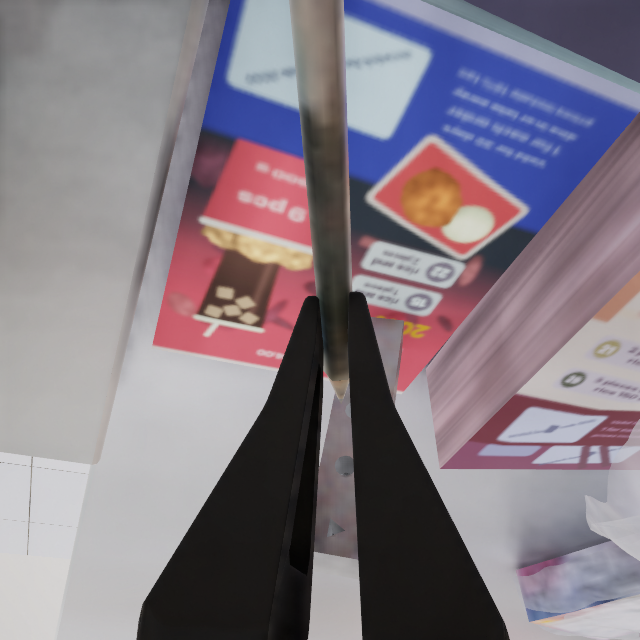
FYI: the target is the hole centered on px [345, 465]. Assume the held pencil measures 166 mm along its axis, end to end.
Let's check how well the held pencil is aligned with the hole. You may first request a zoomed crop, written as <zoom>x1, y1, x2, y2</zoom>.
<zoom>270, 340, 440, 510</zoom>
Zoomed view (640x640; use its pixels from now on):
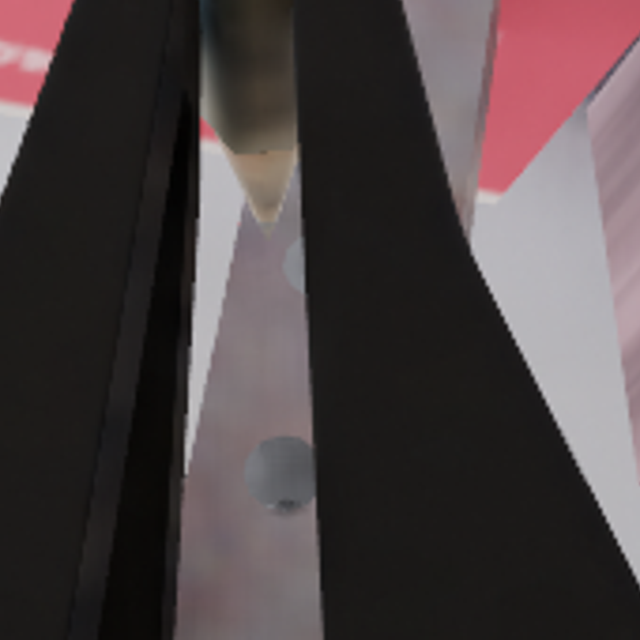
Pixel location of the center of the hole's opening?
[283, 472]
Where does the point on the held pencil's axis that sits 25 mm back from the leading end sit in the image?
[255, 29]
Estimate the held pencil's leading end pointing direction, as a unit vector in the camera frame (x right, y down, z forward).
[0.06, 0.68, 0.73]
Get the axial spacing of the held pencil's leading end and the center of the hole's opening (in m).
0.019 m
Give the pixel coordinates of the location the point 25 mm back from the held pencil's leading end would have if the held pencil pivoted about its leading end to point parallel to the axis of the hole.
[253, 52]
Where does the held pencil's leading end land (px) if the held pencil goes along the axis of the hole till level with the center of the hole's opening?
[277, 361]
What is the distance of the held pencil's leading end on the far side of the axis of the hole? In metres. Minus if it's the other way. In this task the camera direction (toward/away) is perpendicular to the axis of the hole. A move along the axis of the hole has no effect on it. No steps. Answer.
0.010
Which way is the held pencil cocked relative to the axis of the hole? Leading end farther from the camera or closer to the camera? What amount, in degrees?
closer, 4 degrees
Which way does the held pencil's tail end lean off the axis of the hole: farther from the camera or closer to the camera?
farther
